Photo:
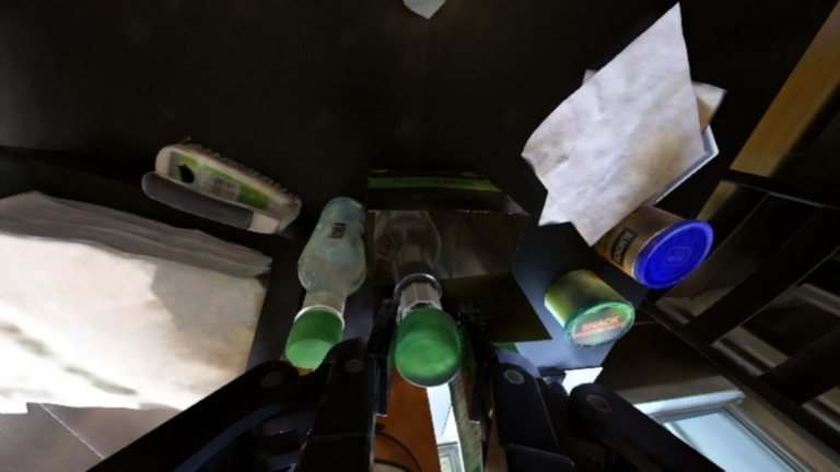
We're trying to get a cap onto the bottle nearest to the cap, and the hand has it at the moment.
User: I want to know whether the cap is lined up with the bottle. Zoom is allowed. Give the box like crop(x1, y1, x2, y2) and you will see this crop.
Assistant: crop(350, 270, 480, 400)
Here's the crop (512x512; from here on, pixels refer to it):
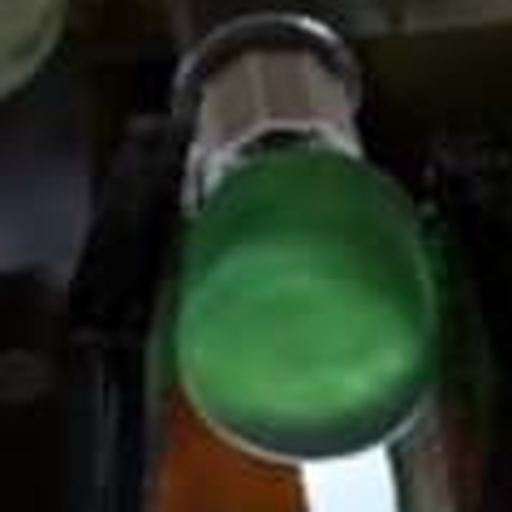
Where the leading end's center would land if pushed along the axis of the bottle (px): [286, 150]
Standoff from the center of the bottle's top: 14.5 mm
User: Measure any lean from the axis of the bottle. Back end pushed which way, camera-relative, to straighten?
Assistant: Away from the camera.
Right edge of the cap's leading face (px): [424, 231]
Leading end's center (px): [308, 247]
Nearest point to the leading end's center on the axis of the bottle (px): [304, 277]
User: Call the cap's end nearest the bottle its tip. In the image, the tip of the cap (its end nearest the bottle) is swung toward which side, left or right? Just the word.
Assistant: right
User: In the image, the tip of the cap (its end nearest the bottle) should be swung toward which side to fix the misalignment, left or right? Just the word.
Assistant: left
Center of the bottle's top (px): [284, 179]
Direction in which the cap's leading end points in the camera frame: [0.03, -0.30, 0.95]
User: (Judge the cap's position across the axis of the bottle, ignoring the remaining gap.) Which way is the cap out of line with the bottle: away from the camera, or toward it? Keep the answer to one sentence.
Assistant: It is out of line toward the camera.
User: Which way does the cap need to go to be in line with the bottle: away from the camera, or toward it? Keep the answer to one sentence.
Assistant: It needs to go away from the camera.
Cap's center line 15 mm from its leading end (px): [308, 353]
